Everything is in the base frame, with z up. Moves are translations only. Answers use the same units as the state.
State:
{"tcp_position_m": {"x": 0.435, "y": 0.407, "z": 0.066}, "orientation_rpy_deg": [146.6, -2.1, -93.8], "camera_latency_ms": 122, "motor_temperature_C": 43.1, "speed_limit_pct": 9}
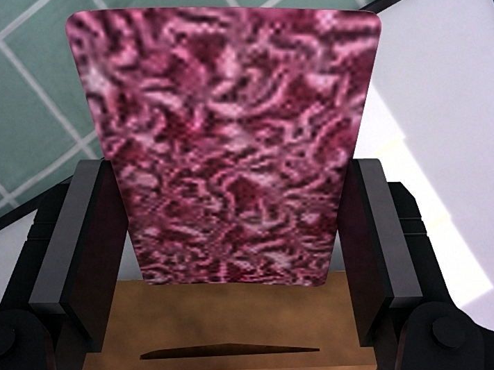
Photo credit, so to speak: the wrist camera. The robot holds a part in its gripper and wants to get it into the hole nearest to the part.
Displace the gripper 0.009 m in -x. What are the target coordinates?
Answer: {"x": 0.426, "y": 0.407, "z": 0.066}
